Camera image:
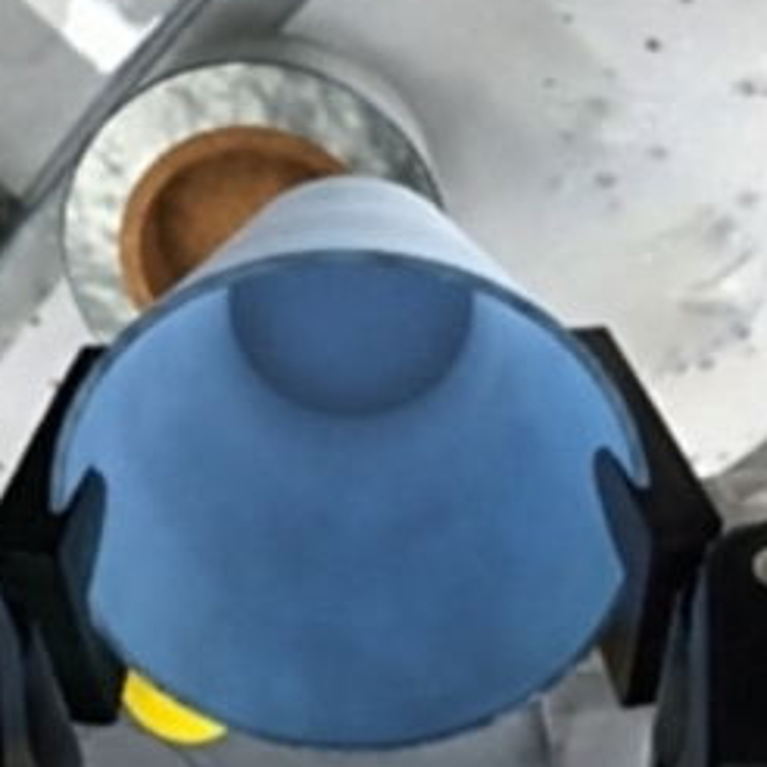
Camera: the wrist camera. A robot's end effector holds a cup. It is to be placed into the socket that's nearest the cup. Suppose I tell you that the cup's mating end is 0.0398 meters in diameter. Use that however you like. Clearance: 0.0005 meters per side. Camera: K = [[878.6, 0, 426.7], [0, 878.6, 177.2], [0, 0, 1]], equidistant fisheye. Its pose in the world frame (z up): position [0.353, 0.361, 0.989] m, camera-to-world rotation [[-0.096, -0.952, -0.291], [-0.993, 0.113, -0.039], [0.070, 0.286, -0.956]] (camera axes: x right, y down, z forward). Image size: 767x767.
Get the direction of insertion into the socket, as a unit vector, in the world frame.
[0.00, 0.00, -1.00]

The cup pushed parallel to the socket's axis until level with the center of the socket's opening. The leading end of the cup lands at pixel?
(352, 240)

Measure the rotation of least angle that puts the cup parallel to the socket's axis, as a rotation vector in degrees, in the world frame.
[-1, -7, 0]

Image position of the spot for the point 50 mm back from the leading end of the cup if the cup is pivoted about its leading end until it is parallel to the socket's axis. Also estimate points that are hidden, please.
(346, 509)

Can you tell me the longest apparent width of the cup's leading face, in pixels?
253 px

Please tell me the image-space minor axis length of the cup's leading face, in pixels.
240 px

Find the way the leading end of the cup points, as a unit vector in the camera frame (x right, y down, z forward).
[-0.08, -0.16, 0.98]

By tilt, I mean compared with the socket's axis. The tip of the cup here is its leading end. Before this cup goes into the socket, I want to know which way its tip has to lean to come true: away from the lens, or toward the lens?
Toward the lens

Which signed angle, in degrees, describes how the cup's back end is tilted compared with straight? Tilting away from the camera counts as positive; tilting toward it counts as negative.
-8°

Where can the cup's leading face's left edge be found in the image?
(225, 276)

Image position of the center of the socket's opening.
(250, 258)

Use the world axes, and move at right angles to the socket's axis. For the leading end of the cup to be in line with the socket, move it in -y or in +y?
+y

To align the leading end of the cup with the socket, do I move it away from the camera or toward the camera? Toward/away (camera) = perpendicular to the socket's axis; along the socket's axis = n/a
away

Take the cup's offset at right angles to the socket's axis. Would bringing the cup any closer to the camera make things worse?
Yes

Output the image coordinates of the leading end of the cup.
(350, 300)

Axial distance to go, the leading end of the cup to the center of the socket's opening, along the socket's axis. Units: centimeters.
2.5 cm

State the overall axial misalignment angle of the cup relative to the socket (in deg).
8°
